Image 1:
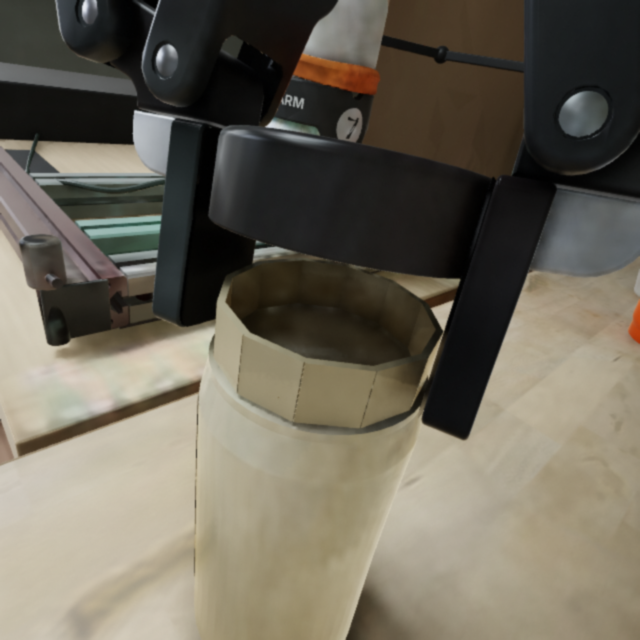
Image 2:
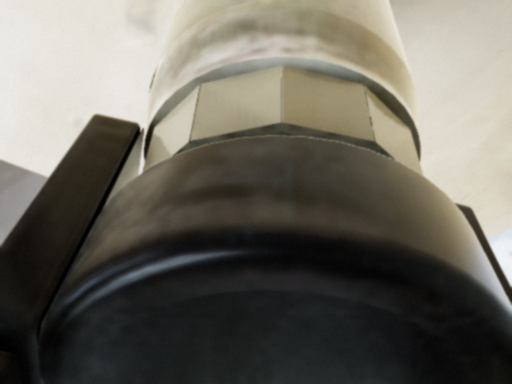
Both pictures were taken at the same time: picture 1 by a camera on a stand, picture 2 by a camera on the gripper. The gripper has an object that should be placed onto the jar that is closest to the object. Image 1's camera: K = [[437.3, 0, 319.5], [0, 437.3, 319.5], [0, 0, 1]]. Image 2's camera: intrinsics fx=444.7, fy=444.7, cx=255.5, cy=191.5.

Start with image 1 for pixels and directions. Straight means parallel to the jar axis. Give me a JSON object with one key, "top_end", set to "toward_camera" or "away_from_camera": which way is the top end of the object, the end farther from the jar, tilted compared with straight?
{"top_end": "away_from_camera"}
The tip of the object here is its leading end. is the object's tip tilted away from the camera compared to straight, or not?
no
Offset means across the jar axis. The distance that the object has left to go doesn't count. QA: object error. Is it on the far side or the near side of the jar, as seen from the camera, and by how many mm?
Far side, 2 mm
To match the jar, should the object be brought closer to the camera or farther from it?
Closer
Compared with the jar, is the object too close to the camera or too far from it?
Too far
